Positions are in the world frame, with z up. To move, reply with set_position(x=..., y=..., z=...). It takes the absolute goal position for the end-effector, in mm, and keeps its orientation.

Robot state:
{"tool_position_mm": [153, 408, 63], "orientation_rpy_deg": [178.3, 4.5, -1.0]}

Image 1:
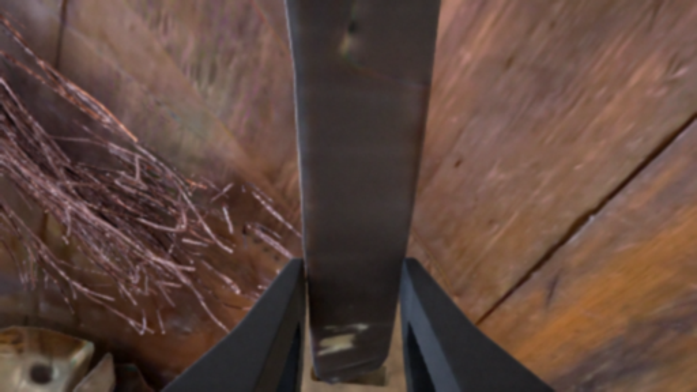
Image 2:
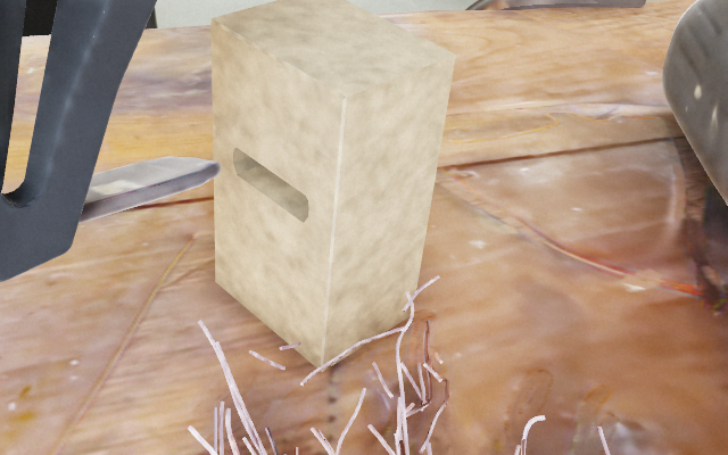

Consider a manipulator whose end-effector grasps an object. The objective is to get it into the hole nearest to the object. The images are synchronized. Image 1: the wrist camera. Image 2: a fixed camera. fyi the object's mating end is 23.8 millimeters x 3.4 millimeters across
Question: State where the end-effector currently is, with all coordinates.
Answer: [153, 408, 63]

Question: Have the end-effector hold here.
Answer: set_position(x=153, y=408, z=63)
